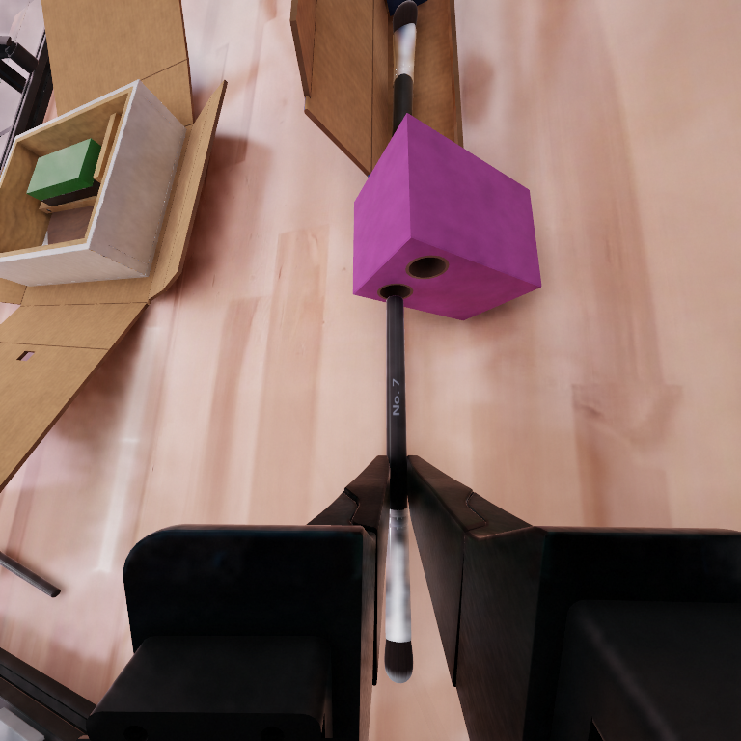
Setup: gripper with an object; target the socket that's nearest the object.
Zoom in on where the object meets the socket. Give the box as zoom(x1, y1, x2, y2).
zoom(350, 250, 460, 360)
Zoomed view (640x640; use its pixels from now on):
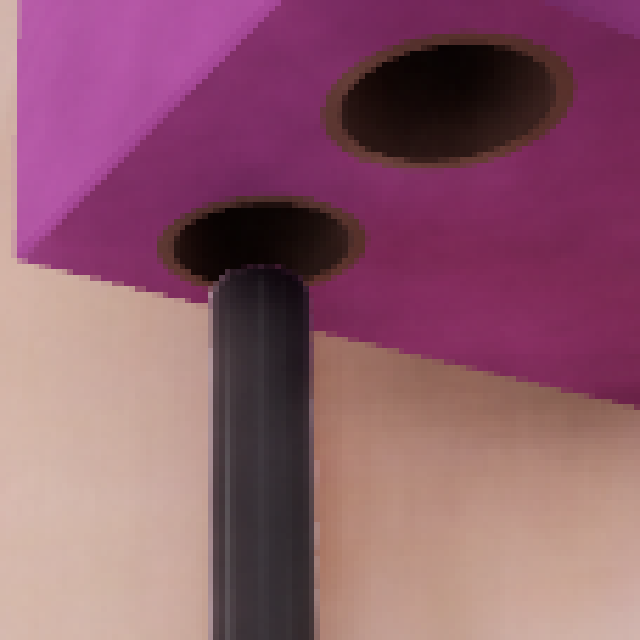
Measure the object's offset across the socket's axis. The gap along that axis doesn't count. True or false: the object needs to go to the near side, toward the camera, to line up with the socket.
False
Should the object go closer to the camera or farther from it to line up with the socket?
Farther
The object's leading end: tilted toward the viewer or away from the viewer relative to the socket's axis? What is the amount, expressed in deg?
Toward, 2°
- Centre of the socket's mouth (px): (261, 247)
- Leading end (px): (259, 271)
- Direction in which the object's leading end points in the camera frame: [0.00, -0.99, 0.16]
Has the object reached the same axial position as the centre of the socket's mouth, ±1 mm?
No
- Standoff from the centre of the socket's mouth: 3.4 mm
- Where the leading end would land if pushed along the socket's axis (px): (258, 226)
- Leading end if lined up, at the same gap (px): (262, 291)
